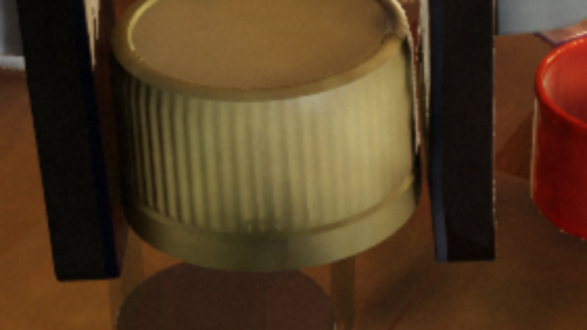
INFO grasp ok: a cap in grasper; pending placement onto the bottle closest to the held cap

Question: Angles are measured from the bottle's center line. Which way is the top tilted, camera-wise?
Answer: Away from the camera.
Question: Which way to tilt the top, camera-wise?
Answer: Toward the camera.
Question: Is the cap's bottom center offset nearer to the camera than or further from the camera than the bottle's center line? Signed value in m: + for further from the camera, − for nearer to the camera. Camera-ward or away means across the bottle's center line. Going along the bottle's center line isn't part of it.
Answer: 0.002
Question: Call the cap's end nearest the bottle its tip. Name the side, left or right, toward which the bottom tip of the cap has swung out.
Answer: right
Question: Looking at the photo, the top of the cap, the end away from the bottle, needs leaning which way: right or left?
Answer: right
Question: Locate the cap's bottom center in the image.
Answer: (272, 189)
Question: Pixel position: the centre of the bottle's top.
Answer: (231, 217)
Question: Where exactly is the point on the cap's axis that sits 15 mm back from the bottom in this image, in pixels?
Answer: (264, 70)
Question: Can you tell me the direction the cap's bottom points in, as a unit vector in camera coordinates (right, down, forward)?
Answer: [-0.01, 0.85, 0.53]
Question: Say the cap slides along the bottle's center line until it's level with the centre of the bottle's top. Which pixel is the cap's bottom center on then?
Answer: (272, 207)
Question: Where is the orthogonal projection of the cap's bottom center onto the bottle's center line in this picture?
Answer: (230, 199)
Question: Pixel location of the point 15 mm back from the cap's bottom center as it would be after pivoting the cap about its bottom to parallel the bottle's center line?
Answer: (271, 74)
